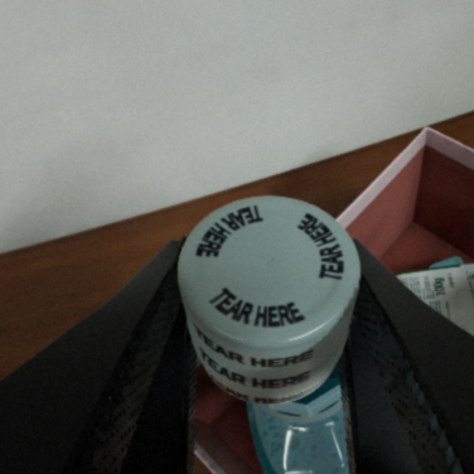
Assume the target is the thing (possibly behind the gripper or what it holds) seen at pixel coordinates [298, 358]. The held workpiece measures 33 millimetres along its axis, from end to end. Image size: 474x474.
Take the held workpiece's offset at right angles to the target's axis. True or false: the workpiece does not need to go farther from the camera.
True
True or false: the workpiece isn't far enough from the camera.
False
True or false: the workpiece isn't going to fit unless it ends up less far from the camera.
True
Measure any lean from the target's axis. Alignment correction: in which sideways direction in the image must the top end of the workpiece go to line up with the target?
Left
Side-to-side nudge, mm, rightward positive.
4.6 mm
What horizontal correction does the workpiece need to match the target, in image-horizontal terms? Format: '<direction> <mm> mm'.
right 4.6 mm
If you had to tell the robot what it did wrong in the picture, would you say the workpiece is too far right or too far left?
I'd say it's too far left.
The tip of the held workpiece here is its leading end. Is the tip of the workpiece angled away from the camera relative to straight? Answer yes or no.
no
